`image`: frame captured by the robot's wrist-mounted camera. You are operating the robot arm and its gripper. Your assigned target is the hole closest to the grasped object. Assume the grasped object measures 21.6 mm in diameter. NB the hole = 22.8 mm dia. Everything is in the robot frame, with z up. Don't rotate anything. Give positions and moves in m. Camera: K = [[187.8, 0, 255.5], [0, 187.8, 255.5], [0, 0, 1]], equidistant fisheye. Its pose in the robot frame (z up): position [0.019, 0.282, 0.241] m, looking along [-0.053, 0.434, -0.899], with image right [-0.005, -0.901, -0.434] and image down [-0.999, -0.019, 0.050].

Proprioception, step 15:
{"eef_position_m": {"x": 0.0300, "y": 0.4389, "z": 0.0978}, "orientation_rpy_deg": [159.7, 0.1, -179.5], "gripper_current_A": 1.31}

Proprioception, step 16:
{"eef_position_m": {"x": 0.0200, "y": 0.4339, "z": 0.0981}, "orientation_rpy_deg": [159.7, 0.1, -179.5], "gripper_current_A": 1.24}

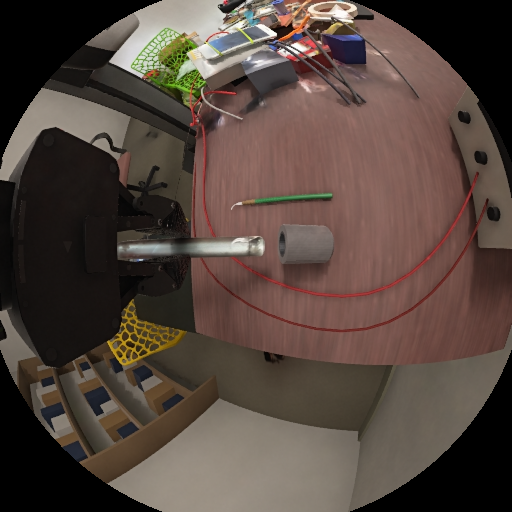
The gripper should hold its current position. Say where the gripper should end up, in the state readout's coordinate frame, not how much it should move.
{"x": 0.0200, "y": 0.4339, "z": 0.0981}
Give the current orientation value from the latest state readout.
[159.7, 0.1, -179.5]
